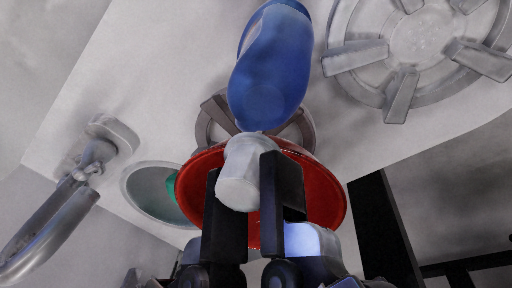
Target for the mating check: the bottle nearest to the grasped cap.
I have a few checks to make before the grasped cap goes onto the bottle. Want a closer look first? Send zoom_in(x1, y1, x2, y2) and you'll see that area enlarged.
zoom_in(170, 40, 390, 260)
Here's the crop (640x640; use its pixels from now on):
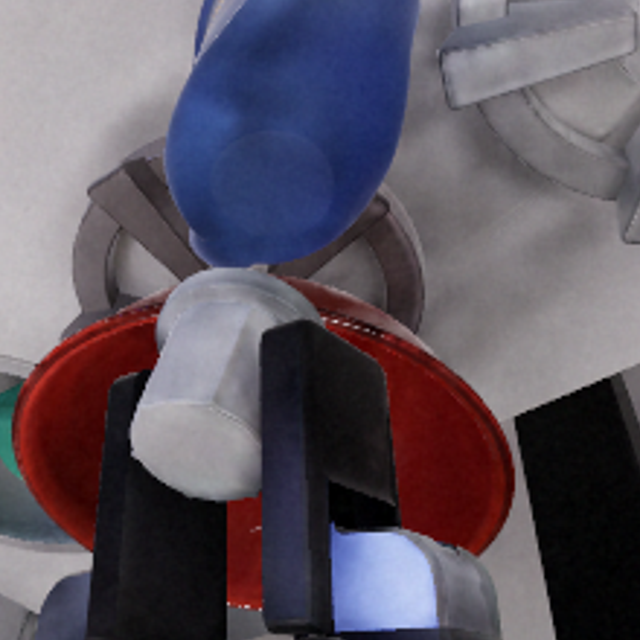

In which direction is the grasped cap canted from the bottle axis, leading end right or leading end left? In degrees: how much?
right, 7.7°

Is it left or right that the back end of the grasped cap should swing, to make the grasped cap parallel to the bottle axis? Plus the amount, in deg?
right, 7.7°

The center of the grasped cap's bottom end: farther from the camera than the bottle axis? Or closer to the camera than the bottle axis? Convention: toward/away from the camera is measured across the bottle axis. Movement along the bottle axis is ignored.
farther

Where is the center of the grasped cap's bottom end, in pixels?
[245, 336]

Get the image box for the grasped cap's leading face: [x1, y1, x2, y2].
[164, 265, 331, 398]

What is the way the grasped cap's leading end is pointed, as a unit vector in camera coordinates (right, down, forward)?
[0.25, -0.60, 0.76]

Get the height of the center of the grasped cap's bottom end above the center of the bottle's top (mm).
33.5 mm

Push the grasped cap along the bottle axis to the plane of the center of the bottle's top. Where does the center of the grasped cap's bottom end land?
[268, 213]

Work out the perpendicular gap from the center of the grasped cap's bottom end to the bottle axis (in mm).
5.1 mm
